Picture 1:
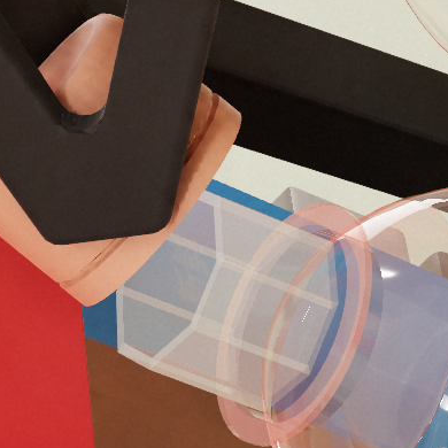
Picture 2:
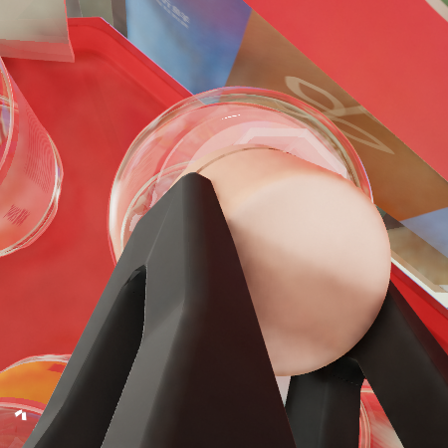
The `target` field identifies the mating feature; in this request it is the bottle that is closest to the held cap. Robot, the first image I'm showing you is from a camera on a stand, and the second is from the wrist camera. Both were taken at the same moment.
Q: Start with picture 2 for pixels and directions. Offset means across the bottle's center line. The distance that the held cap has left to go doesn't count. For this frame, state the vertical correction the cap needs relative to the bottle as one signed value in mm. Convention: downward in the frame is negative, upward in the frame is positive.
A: +7.4 mm

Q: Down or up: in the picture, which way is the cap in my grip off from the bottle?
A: down

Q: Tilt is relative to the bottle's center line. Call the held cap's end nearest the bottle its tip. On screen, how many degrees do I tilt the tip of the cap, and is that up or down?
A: 17°, down

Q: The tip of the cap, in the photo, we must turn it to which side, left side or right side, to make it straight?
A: right

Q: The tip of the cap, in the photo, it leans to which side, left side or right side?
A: left

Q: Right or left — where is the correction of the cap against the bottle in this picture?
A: Right

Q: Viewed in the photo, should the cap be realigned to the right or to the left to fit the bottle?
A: Right
